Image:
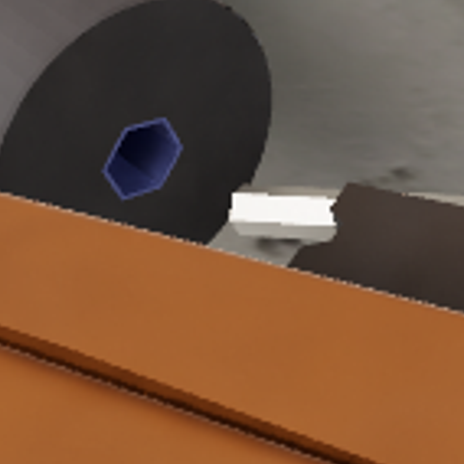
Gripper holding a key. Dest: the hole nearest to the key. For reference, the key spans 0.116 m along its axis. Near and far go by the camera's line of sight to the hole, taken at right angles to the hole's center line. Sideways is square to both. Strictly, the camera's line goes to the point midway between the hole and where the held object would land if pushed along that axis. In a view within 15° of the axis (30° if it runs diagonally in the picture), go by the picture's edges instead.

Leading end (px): (241, 209)
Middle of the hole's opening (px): (143, 158)
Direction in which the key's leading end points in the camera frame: [-0.92, -0.04, 0.39]
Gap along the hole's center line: 13.2 mm
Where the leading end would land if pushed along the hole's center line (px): (184, 168)
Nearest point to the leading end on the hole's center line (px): (201, 201)
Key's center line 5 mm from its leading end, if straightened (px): (264, 226)
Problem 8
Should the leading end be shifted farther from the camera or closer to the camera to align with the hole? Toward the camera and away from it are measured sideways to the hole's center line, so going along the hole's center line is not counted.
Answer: Closer
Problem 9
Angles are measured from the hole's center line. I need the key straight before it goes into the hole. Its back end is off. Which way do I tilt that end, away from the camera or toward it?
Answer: Toward the camera.
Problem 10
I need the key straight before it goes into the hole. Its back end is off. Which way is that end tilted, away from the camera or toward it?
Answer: Away from the camera.
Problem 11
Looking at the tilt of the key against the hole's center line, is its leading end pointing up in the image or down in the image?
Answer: Down
